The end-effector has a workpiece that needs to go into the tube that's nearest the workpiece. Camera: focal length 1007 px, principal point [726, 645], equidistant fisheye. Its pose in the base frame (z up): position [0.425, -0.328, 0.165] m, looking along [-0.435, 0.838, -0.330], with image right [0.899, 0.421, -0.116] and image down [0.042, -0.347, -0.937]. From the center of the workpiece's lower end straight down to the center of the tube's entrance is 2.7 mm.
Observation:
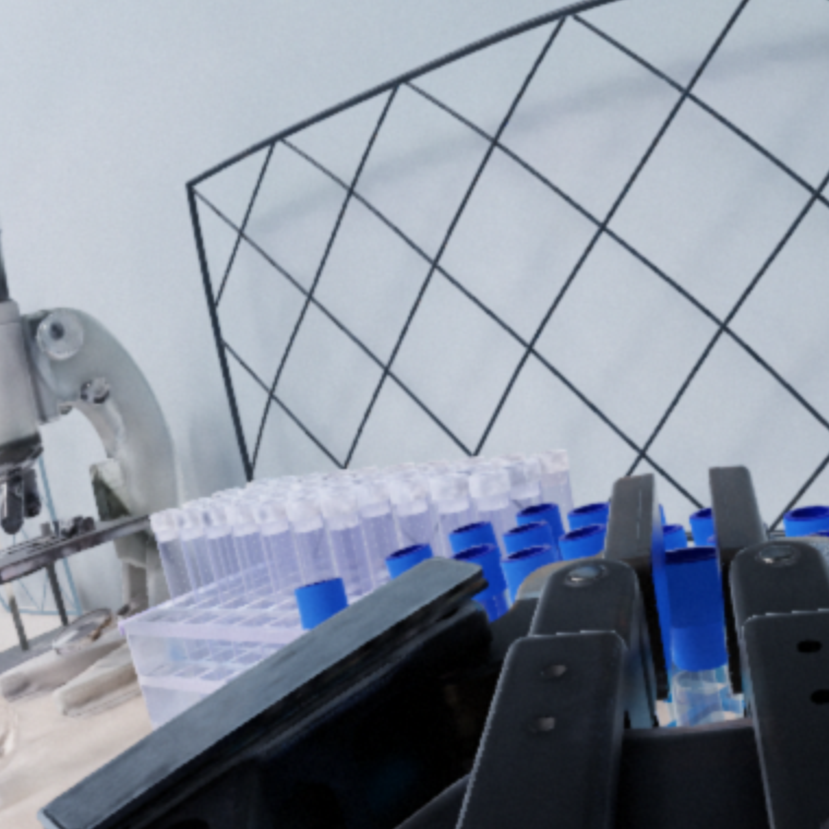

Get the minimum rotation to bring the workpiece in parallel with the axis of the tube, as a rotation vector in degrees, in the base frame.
[3, 1, 0]
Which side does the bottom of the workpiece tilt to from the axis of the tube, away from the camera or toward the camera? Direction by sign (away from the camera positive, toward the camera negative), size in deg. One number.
-3
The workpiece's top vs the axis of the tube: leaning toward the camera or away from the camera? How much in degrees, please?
Away, 3°
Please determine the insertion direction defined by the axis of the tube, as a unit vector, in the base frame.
[0.00, 0.00, -1.00]
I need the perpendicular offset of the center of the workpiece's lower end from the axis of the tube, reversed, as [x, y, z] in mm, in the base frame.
[-0.1, 0.0, 0.0]
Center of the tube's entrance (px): [704, 677]
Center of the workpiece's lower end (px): [702, 662]
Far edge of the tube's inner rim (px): [702, 667]
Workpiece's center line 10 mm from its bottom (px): [696, 606]
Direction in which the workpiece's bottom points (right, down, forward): [0.11, 0.95, 0.28]
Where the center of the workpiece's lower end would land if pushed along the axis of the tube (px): [704, 677]
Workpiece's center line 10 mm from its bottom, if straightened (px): [695, 607]
